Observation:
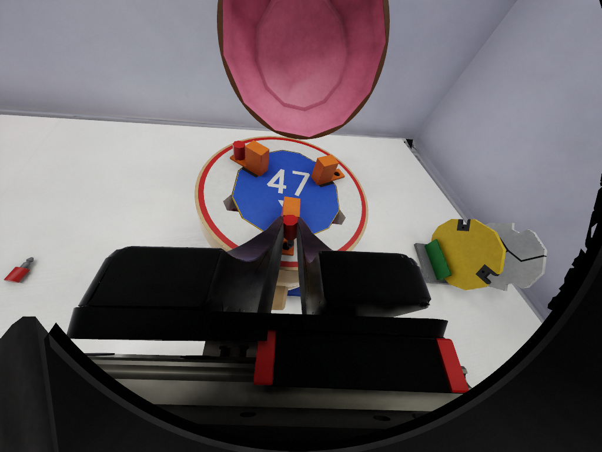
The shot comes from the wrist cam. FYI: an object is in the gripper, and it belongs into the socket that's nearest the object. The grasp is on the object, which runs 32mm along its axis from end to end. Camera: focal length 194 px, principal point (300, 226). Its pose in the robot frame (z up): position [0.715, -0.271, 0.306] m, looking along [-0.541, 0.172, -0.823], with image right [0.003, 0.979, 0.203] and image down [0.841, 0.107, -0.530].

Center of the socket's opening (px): (286, 245)
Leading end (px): (290, 247)
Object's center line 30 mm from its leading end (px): (290, 221)
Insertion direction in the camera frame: [-0.20, 0.53, 0.82]
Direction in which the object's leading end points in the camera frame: [-0.03, 0.73, 0.68]
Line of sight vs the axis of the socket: 28°
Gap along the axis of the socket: 3.3 mm
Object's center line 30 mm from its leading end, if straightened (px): (297, 229)
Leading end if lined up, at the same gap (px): (286, 243)
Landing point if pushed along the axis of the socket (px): (289, 248)
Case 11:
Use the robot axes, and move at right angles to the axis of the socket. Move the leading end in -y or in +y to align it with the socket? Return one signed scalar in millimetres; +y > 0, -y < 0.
-3.4
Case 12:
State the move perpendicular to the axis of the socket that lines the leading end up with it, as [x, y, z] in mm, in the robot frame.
[-2.8, -3.4, 0.0]
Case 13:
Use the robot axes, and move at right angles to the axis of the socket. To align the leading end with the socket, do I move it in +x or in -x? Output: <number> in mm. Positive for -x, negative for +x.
2.8
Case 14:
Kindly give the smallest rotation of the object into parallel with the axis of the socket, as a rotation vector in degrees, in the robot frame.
[-10, 14, 0]
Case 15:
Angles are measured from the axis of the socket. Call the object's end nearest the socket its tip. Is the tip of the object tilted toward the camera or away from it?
toward
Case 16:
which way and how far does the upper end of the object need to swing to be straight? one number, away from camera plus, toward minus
-11°
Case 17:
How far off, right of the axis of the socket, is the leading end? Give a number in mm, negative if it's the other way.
4.0
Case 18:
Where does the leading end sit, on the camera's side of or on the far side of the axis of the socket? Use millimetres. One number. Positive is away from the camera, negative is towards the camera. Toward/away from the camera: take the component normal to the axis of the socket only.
-1.8
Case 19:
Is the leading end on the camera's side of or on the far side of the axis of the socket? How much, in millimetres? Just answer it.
Camera's side, 1.8 mm
